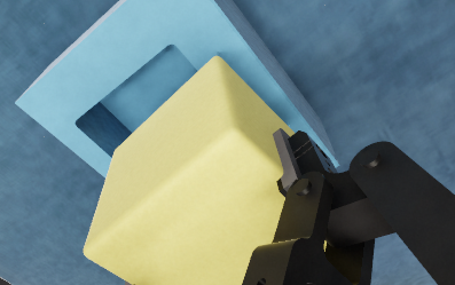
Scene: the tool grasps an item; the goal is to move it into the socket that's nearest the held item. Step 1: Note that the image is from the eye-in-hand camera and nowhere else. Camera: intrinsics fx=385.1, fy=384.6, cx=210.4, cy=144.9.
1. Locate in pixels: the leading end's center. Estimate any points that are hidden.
[213, 150]

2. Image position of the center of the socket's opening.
[166, 132]

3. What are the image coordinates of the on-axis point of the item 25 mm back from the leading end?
[216, 180]

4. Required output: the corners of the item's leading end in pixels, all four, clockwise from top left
[112, 150], [216, 52], [312, 149], [211, 224]

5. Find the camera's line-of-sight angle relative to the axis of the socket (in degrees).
33

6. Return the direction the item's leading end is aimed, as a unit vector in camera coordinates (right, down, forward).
[-0.05, -0.52, 0.85]

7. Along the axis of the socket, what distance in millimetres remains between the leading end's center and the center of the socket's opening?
18.4 mm

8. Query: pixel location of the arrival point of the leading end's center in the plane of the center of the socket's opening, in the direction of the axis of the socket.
[214, 130]

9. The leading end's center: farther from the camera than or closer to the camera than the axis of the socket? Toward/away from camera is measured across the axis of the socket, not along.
closer

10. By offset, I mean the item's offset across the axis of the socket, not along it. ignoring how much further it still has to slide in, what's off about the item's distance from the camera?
it's too close

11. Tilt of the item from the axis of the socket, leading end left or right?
left

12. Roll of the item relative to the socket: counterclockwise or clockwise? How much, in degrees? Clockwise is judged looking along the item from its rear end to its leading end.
5° counterclockwise

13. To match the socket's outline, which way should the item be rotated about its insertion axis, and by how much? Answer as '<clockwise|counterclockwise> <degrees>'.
clockwise 5

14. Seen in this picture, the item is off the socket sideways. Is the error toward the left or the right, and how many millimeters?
Toward the right, 25.2 mm

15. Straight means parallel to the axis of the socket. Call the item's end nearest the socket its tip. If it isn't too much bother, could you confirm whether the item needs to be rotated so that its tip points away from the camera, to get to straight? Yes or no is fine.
No
